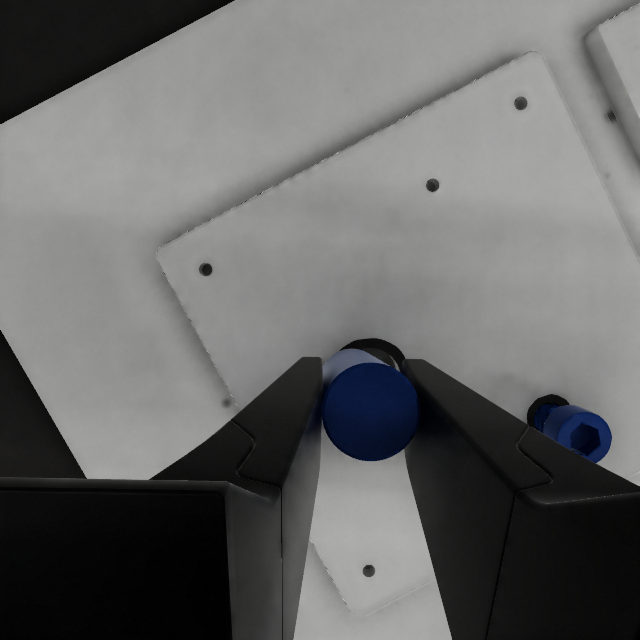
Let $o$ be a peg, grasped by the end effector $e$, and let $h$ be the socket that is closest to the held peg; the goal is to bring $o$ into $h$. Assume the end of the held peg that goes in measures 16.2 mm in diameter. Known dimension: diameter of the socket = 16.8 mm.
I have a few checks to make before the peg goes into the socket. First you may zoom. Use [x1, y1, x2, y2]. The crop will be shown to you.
[200, 300, 410, 510]
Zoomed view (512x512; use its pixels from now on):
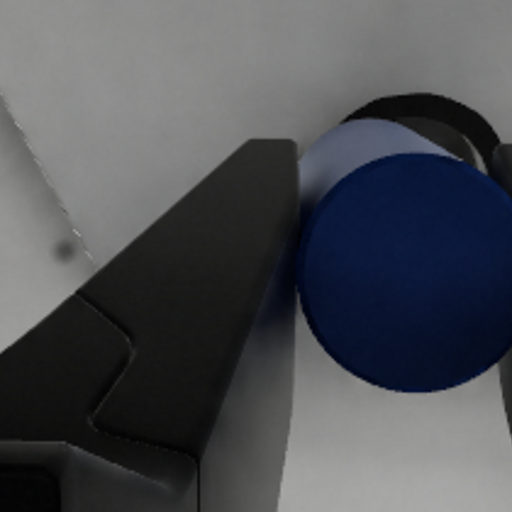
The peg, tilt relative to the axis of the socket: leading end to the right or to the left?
right
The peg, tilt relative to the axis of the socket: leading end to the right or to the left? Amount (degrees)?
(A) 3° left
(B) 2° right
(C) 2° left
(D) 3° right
B
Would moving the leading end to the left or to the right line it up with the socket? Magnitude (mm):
4.9 mm right
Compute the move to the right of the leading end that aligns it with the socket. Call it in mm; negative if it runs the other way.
4.9
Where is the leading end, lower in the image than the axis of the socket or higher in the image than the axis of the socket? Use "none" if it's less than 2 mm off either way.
none
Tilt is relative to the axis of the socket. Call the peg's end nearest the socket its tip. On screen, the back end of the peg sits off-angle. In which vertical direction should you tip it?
Down
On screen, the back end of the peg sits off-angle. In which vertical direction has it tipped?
Up
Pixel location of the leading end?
(369, 196)
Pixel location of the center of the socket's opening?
(411, 196)
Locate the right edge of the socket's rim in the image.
(492, 196)
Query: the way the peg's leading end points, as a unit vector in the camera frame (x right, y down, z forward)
[-0.01, 0.01, 1.00]
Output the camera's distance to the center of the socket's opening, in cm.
14.7 cm
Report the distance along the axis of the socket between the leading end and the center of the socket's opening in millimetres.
Unclear when looking along the axis: probably 2 to 18 mm. A look from the side would settle it.
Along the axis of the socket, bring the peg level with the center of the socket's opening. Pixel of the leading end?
(366, 189)
